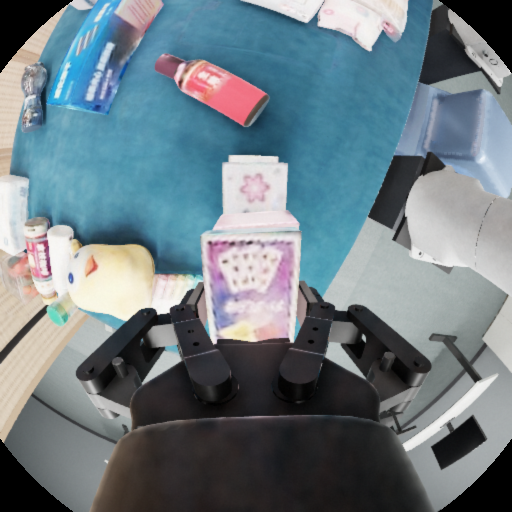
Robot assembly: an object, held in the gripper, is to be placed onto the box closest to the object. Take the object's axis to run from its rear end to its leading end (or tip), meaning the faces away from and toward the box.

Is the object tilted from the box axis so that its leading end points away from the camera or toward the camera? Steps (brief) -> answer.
Leading end at (251, 291)
10 mm back along its center line: (251, 297)
If it were straight, that would be at (251, 299)
The difference has a component of 1.6 px toward the camera
At about 1.19 px/mm, that's 1.6 / 1.19 = 1.3 mm
Its rear end leans asin(1.3 / 10) = 7° that way, so its leading end points away from the camera
Final answer: Away
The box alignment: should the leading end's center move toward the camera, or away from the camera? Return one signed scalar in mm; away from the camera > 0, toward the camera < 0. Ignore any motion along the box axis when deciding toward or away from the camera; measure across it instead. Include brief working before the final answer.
Leading end at (251, 291), box at (253, 282)
Gap along the axis ≈ 17.6 mm
Pushed straight on, it lands at (251, 279)
Its miss has a component of 3.2 px toward the camera
Scale that way ≈ 1.07 px/mm
Offset = 3.2 / 1.07 = 3.0 mm
Final answer: 3.0
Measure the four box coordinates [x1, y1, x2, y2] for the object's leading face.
[205, 227, 295, 342]
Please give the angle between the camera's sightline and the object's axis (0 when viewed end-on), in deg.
25°
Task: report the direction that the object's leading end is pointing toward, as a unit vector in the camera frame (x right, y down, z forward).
[-0.03, -0.26, 0.96]
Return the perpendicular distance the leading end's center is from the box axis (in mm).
3.7 mm
